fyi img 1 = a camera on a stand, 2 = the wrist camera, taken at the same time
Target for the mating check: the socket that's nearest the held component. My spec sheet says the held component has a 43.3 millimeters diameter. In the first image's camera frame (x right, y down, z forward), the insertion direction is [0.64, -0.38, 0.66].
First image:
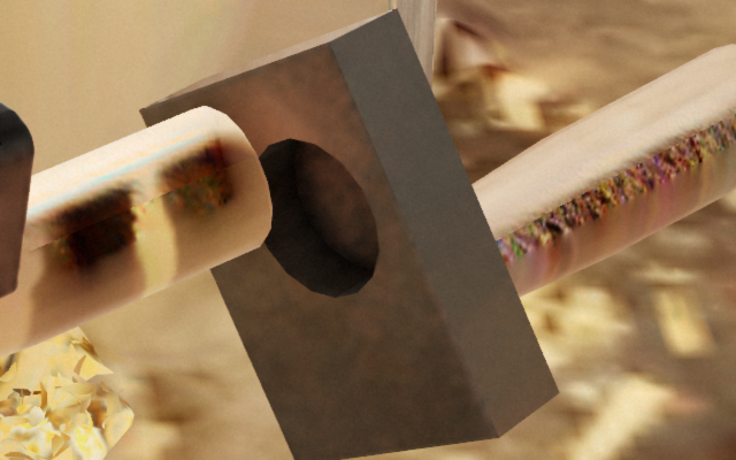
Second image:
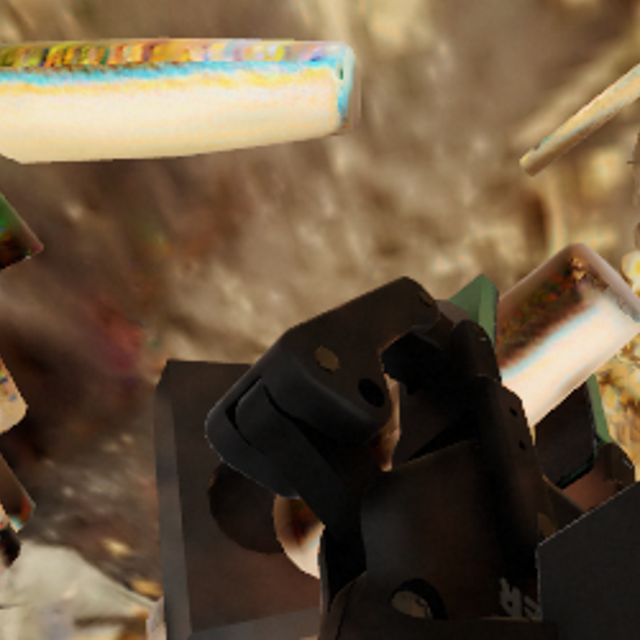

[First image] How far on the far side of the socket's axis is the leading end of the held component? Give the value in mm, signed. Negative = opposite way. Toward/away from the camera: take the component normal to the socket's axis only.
10

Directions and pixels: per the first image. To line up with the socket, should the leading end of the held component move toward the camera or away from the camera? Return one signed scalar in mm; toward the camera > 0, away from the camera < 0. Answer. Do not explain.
10

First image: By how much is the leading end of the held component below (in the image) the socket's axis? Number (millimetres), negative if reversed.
-22

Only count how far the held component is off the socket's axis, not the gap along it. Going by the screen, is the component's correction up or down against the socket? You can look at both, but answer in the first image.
The correction is down on the screen.

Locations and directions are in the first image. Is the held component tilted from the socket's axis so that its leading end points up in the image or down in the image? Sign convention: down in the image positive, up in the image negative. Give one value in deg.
5

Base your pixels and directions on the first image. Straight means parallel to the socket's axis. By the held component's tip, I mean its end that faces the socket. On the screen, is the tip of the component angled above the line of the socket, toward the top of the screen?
No

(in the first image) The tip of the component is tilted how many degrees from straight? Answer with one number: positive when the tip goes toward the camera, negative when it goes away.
+12°
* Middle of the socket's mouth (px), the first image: (313, 219)
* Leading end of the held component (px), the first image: (230, 176)
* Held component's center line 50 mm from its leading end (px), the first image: (81, 240)
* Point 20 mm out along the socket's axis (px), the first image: (266, 245)
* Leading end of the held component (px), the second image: (318, 525)
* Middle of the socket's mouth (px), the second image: (268, 496)
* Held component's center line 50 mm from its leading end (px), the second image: (398, 456)
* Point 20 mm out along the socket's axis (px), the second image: (285, 468)
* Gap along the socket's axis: 11 mm
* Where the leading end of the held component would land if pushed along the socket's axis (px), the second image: (307, 540)
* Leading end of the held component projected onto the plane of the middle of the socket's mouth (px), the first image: (256, 162)

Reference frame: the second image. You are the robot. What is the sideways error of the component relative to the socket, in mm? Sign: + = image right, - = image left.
+24 mm

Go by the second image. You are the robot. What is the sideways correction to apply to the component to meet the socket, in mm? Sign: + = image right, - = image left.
-24 mm

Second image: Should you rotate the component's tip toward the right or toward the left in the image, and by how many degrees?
Toward the right, 11°

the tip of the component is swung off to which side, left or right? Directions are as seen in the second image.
left
